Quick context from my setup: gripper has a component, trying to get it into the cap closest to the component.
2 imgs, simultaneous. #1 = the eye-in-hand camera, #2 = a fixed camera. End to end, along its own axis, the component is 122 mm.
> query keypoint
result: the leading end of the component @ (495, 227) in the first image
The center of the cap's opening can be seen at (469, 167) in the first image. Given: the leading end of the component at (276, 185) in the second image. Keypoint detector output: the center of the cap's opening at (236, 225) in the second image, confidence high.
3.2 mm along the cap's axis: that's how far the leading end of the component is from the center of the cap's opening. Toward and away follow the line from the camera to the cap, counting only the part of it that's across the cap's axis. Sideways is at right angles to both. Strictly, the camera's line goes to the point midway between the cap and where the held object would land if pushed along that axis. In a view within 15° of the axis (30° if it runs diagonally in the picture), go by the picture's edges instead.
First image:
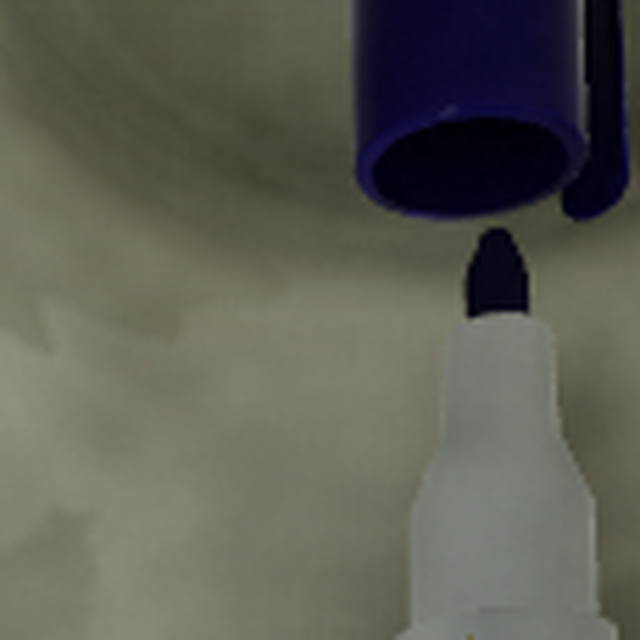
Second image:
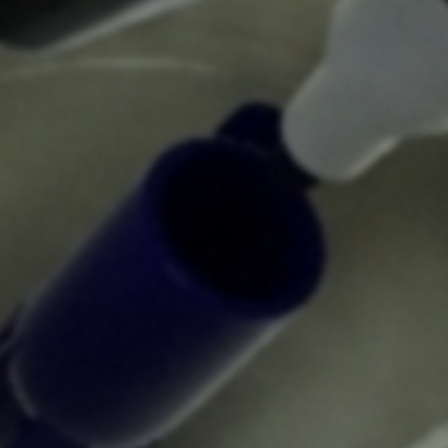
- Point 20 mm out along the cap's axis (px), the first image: (476, 460)
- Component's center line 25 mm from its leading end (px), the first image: (503, 590)
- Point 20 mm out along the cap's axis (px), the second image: (366, 95)
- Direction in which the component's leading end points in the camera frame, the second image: [-0.54, 0.45, 0.71]
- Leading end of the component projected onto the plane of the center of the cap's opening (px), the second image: (256, 205)
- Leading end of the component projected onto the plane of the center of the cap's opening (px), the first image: (494, 181)

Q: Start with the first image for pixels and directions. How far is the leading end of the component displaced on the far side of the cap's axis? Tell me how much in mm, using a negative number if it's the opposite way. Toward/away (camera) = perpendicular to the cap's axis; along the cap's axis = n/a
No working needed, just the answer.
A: 2.3

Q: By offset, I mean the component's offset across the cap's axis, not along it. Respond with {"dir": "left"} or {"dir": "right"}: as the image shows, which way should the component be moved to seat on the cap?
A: {"dir": "left"}

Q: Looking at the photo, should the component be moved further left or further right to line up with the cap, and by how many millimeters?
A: Further left, 1.6 mm

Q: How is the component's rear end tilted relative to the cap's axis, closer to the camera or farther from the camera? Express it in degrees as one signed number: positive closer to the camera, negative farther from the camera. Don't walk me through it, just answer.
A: 0
